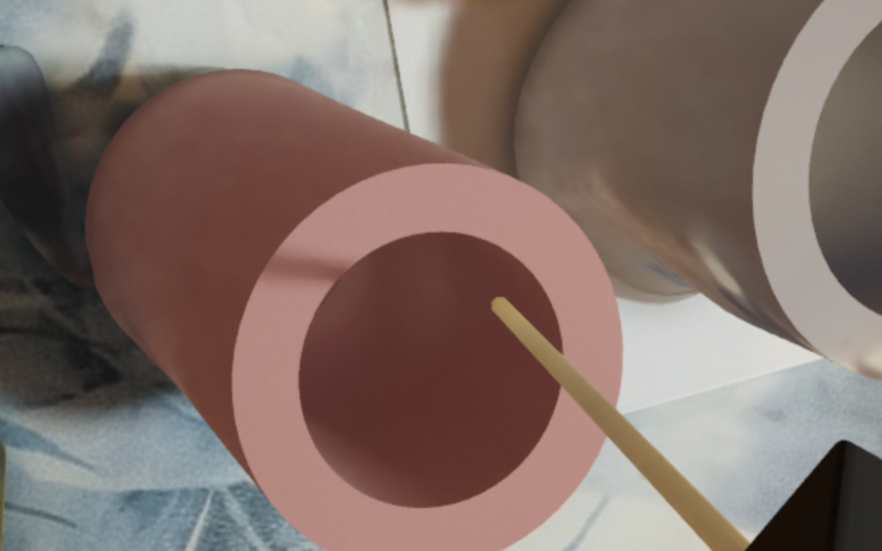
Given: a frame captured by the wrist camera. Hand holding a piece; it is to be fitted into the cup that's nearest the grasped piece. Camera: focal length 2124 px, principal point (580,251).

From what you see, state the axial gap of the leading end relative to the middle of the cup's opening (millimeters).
21.9 mm

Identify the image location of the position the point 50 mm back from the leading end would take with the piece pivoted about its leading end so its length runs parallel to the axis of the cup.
(600,373)

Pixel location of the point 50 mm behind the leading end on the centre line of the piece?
(536,344)

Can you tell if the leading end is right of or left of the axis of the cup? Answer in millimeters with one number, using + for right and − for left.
5.9

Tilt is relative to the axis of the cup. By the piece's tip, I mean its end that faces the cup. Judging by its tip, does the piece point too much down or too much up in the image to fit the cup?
down

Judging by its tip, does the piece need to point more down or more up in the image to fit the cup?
up

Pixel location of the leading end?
(500,305)

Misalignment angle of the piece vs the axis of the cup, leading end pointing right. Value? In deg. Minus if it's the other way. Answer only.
12

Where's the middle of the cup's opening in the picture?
(434,371)

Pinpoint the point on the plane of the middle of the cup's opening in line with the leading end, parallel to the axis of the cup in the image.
(463,280)

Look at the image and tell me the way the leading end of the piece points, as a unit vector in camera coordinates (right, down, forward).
[-0.15, -0.10, 0.98]

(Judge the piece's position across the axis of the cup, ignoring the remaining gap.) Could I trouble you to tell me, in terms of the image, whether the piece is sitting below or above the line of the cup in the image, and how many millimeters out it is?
Above, 17.3 mm

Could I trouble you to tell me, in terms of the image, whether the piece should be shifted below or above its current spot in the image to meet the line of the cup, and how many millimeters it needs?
Below, 17.3 mm
